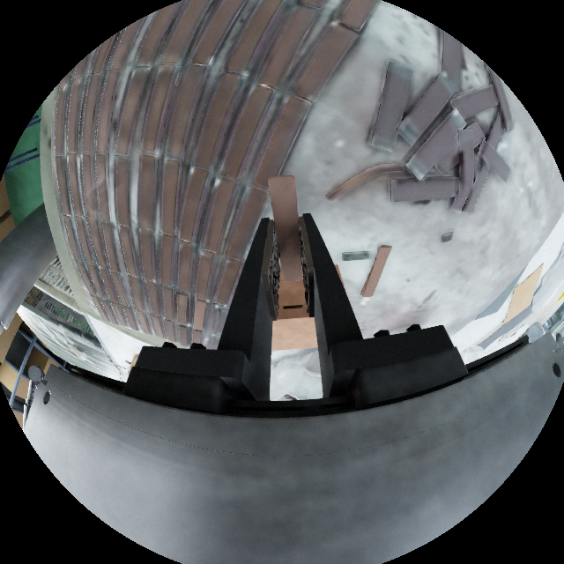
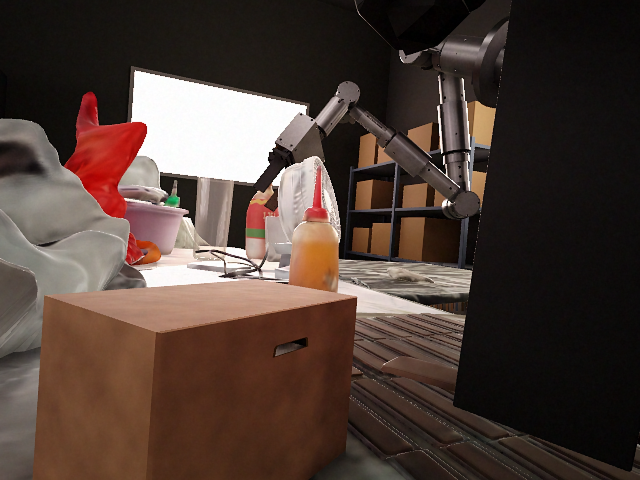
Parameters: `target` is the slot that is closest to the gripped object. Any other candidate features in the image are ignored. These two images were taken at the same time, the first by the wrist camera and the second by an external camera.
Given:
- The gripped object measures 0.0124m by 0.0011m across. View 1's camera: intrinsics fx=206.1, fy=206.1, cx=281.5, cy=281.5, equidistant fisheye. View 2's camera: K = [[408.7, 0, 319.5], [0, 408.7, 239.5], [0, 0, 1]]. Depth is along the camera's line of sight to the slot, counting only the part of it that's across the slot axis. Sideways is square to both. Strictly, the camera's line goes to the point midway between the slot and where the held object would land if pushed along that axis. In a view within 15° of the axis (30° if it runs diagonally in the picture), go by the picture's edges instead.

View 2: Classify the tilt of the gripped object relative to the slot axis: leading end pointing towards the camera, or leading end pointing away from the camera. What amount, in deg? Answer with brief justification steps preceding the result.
Leading end at (389, 361)
10 mm back along its center line: (431, 372)
If it were straight, that would be at (431, 372)
The difference has a component of 0.0 px towards the camera
At about 1.4 px/mm, that's 0.0 / 1.4 = 0.0 mm
Its rear end leans asin(0.0 / 10) = 0° that way
So: 0°
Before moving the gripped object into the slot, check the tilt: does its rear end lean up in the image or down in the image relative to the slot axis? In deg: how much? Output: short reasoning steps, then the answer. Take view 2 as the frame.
Leading end at (389, 361)
10 mm back along its center line: (431, 372)
If it were straight, that would be at (431, 372)
The difference has a component of 0.4 px down in the image
At about 4.74 px/mm, that's 0.4 / 4.74 = 0.1 mm
Its rear end leans asin(0.1 / 10) = 1° that way, so its leading end points up in the image
So: Down, 1°
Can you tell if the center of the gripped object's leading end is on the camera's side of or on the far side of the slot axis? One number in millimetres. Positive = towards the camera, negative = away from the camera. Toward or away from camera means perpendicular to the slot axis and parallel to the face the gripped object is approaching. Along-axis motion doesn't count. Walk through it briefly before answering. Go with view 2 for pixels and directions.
View 2: leading end at (389, 361), slot at (291, 346)
View 1: leading end at (293, 281), slot at (292, 306)
Let g be the gap along the axis, d the offset away from view 2's camera, and s the offset downward in view 2
s ≈ -2.7 mm
In view 2 it looks 22.7 mm out along the axis: 0.82 g + 0.58 d + 0.01 s = 22.7
In view 1 it looks 2.2 mm across the axis (right is positive): -0.93 d + 0.38 s = 2.2
Solving: g = 30.2 mm, d = -3.5 mm
So: 3.5
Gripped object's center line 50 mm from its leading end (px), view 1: (284, 206)
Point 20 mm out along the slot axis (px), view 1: (290, 288)
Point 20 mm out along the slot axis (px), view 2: (354, 363)
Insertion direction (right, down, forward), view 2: [-0.82, -0.07, 0.56]
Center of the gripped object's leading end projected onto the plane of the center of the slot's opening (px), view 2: (287, 334)
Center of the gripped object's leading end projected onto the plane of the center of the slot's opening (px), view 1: (296, 310)
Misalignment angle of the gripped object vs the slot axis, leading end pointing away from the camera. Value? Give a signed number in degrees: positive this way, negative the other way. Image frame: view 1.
0
